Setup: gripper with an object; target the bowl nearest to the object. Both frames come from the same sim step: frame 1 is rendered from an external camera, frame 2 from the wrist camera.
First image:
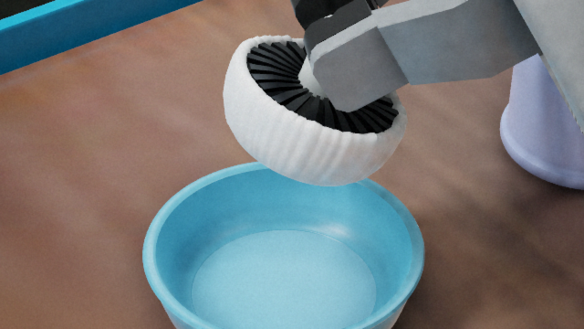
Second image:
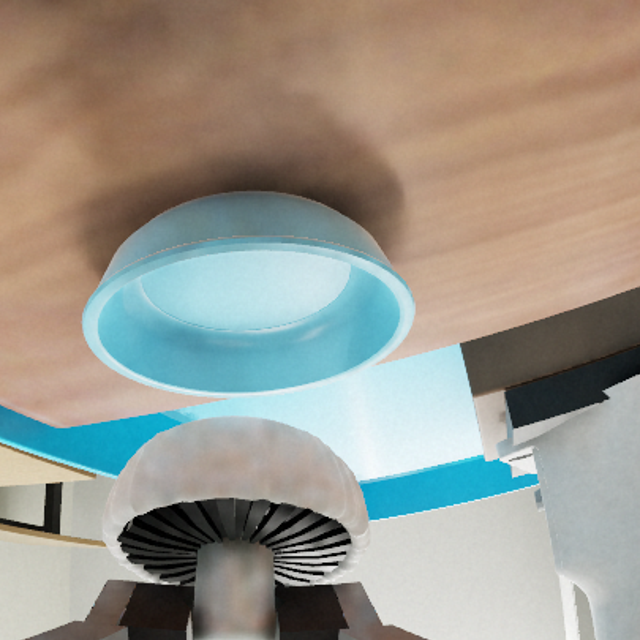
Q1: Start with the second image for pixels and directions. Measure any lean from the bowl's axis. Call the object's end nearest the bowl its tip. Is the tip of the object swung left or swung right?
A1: It's swung right.
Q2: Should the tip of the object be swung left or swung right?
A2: It should be swung left.
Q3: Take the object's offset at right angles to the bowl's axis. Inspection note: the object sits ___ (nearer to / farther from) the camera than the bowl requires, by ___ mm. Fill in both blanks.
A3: Nearer to, 3.6 mm
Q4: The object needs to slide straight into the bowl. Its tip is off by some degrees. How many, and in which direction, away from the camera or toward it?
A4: 22 degrees, away from the camera.
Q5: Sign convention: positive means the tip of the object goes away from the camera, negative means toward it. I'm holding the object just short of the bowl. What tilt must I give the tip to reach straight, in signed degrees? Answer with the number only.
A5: -22
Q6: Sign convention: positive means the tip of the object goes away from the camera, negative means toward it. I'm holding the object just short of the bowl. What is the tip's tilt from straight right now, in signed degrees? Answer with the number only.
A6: 22
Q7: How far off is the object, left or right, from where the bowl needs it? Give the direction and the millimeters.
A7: 3.7 mm left
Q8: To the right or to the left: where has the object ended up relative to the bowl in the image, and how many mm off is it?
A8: To the left, 3.7 mm
